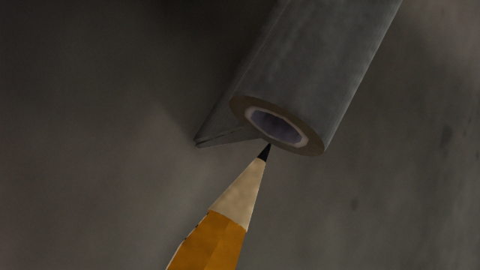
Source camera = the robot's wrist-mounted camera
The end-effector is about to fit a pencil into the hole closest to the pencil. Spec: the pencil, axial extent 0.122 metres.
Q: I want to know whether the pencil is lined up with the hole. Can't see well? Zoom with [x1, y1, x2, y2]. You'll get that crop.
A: [120, 20, 370, 270]
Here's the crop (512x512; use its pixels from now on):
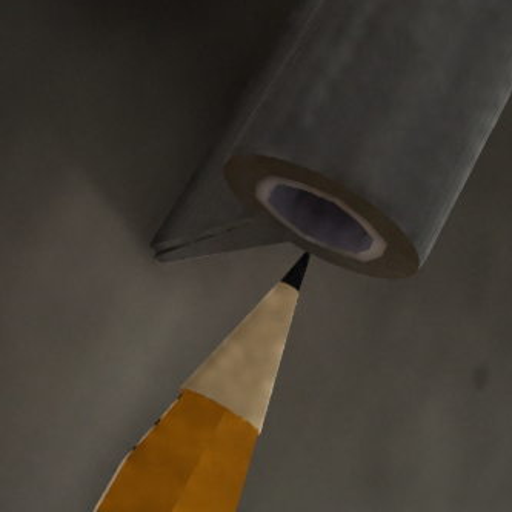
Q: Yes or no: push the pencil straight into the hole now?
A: No. Shift the pencil 3.6 mm to the near side. Then push it straight in.
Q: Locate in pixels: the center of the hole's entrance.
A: (319, 219)
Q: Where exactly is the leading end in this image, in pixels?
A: (307, 253)
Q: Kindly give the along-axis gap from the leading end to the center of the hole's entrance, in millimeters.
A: 1.0 mm
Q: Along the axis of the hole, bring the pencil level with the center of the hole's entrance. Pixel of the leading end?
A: (315, 240)
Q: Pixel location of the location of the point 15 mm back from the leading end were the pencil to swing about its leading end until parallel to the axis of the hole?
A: (186, 473)
